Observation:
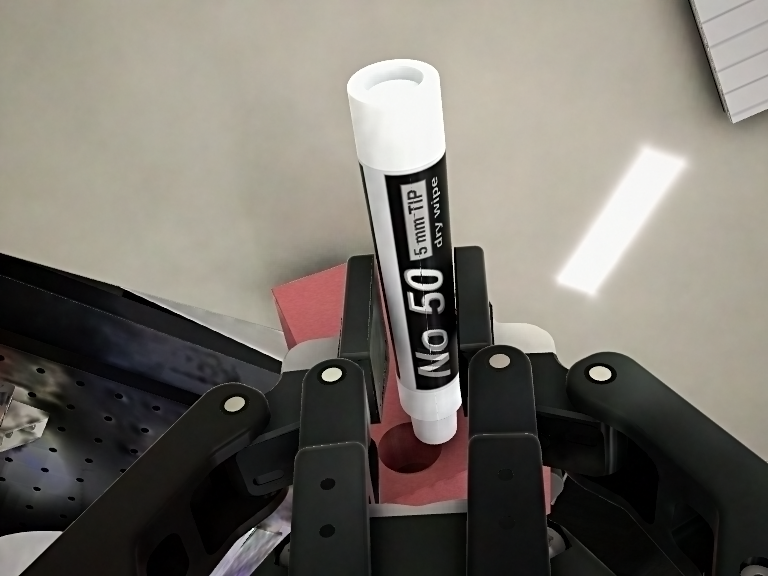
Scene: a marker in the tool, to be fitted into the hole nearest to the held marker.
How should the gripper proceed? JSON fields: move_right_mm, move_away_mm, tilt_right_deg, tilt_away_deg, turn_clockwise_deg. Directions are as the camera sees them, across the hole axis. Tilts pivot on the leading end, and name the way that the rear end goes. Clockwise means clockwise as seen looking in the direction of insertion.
{"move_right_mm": -7.8, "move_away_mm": -1.2, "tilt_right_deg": -1, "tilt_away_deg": 0, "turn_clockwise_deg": 0}
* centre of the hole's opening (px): (409, 447)
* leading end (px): (435, 427)
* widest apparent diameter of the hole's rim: 65 px
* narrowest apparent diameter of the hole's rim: 51 px
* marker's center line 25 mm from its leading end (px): (427, 364)
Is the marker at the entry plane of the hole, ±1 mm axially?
no
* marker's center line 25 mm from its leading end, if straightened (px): (426, 363)
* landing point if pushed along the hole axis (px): (436, 439)
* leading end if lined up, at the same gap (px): (407, 434)
